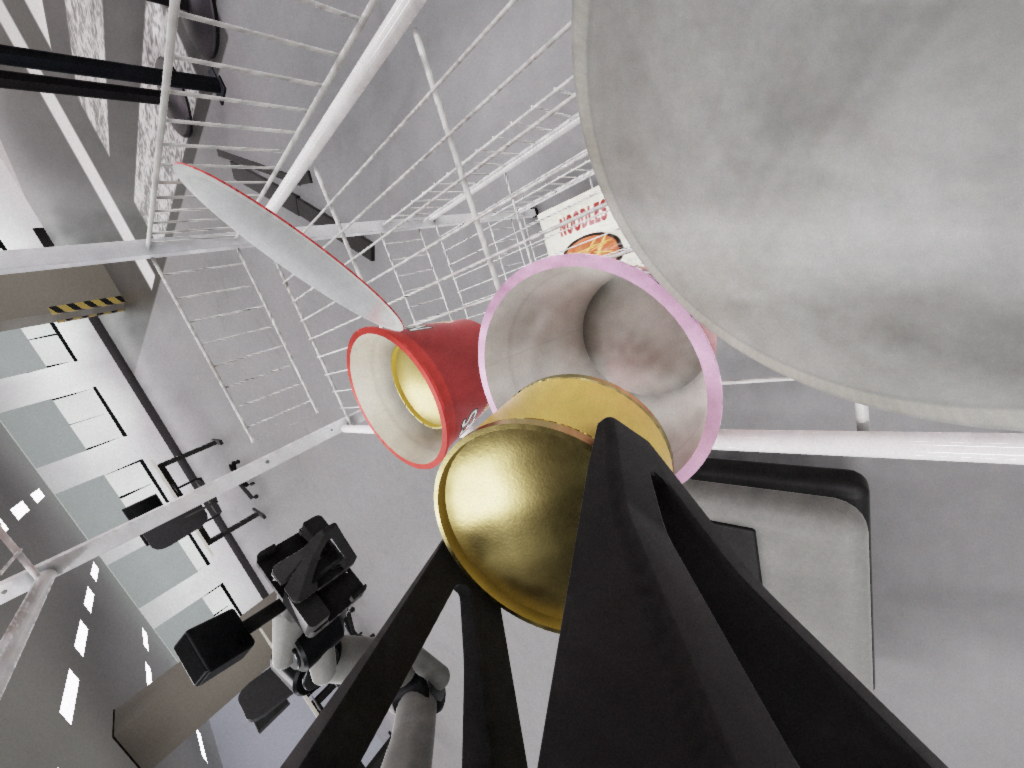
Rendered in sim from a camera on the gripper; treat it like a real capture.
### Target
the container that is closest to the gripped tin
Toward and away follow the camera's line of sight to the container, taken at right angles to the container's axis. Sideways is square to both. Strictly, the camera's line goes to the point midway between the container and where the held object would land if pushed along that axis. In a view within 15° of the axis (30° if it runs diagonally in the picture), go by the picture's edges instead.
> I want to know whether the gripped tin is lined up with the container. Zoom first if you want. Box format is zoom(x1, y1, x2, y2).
zoom(260, 148, 880, 768)
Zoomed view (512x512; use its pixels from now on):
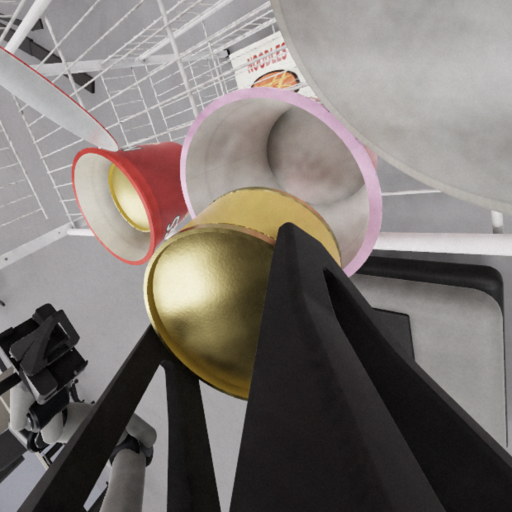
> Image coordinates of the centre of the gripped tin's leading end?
x=261, y=257
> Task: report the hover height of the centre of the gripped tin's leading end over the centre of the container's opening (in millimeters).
13.8 mm
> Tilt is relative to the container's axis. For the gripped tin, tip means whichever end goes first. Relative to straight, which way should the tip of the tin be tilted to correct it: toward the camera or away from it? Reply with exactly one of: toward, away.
toward
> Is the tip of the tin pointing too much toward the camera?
No
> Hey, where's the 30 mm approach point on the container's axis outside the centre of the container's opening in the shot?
x=221, y=231
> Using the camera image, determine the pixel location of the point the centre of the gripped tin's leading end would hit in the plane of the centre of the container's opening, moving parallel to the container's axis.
x=275, y=241
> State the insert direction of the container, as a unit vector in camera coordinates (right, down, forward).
[0.60, -0.39, 0.70]
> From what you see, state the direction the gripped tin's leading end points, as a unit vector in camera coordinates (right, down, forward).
[0.40, -0.31, 0.86]
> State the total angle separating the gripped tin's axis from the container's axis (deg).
15.5 deg
